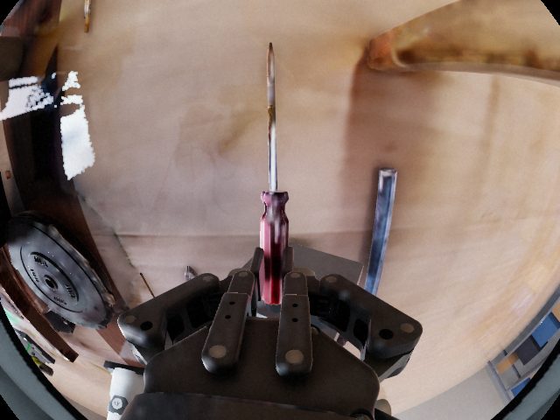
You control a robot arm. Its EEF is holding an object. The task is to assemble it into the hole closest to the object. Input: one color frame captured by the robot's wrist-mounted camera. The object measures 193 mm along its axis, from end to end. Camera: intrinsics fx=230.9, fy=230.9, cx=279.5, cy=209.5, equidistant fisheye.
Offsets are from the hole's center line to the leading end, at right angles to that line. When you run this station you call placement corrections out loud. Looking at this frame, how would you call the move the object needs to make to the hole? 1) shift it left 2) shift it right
2
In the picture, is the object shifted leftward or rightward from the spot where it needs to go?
It's shifted leftward.
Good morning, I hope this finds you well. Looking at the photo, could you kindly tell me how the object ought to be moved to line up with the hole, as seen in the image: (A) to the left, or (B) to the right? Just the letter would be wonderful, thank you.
B
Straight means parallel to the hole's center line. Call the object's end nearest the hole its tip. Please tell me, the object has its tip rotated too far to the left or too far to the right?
Too far to the left.
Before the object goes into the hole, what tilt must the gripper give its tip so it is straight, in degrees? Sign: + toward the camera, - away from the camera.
-19°
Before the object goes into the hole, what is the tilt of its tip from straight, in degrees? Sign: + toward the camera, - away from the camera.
+19°
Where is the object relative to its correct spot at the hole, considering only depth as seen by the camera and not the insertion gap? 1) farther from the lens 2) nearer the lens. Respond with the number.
2
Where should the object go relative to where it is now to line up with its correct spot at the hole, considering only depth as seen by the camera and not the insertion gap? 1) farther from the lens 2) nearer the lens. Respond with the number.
1
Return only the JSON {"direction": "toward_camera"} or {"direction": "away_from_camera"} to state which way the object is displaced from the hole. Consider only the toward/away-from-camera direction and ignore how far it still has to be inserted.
{"direction": "toward_camera"}
